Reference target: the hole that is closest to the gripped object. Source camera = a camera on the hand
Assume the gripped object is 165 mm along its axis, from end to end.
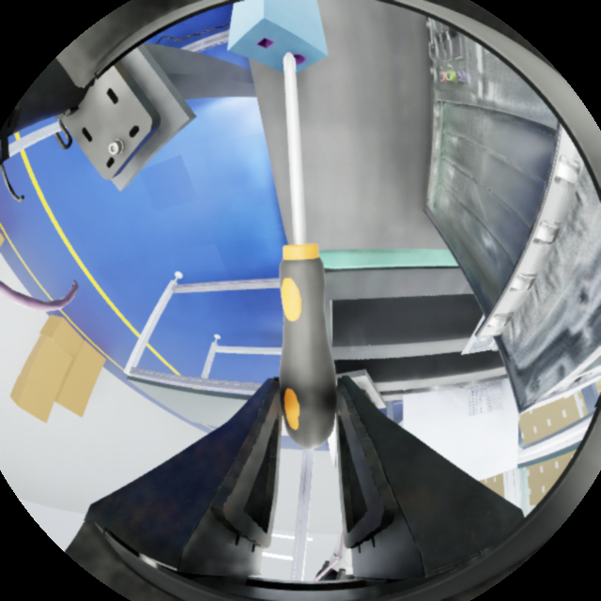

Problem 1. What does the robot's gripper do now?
Shift the gripped object 2.9 mm right and 4.7 mm farther from the camera. Then slide it straight in.

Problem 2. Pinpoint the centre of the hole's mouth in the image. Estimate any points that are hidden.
(296,59)

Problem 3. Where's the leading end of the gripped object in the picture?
(288,53)

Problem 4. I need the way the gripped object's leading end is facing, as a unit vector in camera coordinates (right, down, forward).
[-0.06, -0.97, -0.25]

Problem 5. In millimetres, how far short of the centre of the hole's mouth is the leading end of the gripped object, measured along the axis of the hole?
0.2 mm

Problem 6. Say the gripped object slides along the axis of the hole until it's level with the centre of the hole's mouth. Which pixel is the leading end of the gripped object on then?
(288,52)

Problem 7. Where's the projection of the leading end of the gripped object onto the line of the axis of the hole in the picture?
(296,59)
